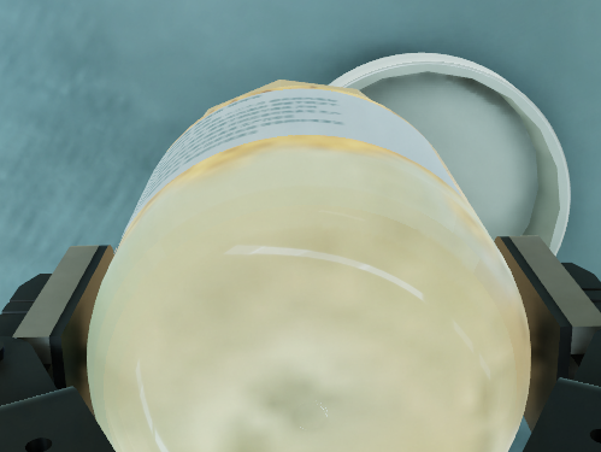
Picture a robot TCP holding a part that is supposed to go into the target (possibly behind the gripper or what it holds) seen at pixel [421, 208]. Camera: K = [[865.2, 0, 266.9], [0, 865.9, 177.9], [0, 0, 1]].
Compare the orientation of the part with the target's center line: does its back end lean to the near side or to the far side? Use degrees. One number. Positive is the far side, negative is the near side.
+0.9
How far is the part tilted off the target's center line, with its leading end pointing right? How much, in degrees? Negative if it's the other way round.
-0.8
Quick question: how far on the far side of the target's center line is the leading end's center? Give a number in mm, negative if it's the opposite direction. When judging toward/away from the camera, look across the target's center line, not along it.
-8
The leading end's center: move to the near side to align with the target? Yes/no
no
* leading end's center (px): (298, 219)
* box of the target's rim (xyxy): [284, 72, 559, 331]
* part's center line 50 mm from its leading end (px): (304, 324)
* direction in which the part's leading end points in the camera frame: [0.01, -0.30, 0.95]
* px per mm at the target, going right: 4.3
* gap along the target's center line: 13 mm
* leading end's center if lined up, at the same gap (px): (429, 227)
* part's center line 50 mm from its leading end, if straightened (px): (299, 320)
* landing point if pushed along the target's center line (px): (298, 200)
